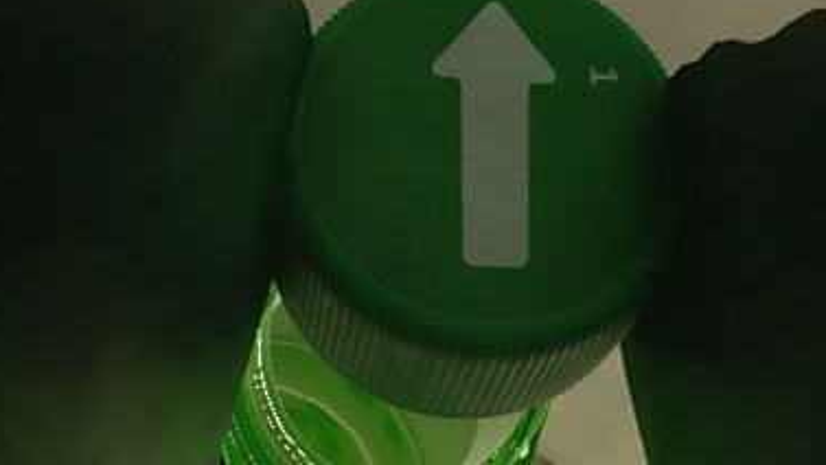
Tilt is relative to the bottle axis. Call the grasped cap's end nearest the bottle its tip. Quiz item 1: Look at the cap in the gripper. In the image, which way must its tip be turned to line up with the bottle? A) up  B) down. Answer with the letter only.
A
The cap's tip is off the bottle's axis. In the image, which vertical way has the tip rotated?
Down
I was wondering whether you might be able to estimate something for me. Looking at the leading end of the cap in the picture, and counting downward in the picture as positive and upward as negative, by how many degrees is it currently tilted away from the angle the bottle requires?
+3°
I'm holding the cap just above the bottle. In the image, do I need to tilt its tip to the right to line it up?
No
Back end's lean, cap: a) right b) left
b
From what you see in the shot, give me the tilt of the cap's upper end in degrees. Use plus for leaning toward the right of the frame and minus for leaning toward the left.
-7°
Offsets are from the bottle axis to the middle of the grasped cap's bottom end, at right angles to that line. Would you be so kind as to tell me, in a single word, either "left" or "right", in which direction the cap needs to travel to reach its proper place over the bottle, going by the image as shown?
left
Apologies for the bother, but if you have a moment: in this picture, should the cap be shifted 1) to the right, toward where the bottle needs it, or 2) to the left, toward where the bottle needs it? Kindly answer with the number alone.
2
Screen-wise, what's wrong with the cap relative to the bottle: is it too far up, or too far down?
It's too far up on the screen.
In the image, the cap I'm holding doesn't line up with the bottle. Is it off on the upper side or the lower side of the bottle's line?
upper
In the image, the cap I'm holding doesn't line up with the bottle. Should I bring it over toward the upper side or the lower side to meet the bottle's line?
lower
